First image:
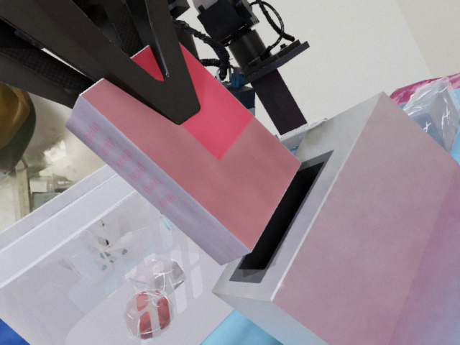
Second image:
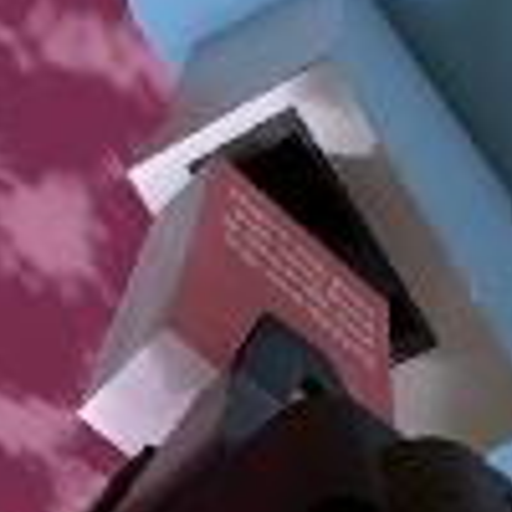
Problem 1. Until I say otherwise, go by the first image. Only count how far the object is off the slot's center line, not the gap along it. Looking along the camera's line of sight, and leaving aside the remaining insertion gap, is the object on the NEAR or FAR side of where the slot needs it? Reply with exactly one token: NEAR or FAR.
NEAR
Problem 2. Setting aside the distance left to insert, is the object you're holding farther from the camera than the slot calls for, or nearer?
Nearer
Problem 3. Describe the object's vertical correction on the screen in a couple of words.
Move it up
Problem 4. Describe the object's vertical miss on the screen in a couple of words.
Too far down
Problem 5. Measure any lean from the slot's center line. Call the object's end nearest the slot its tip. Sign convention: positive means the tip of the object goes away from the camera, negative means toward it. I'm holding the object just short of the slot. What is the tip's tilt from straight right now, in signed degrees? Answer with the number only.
-3
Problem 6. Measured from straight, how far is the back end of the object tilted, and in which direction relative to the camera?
3°, away from the camera
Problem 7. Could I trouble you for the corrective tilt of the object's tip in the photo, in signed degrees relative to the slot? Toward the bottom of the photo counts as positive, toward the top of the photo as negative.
-4°
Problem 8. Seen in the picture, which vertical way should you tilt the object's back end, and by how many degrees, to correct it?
Down, 4°
